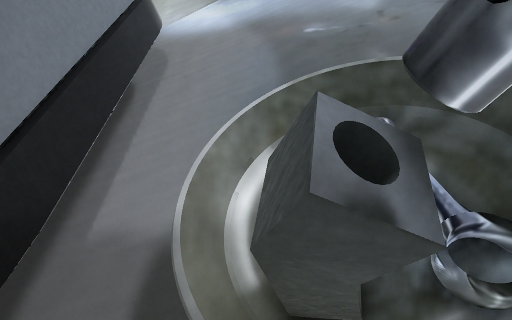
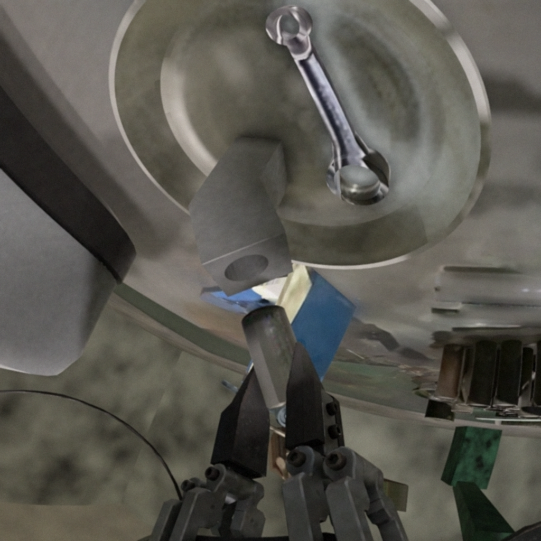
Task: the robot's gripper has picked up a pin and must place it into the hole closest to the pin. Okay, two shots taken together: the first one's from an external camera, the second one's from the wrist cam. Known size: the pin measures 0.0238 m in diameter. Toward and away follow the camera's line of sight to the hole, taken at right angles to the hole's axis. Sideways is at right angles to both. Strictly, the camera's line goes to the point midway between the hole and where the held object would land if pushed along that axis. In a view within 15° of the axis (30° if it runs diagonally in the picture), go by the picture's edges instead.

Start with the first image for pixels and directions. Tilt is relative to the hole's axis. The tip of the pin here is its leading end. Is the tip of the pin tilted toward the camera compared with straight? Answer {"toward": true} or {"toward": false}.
{"toward": true}
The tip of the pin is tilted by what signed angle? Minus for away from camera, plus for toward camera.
+3°
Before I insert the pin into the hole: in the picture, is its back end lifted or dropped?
Lifted
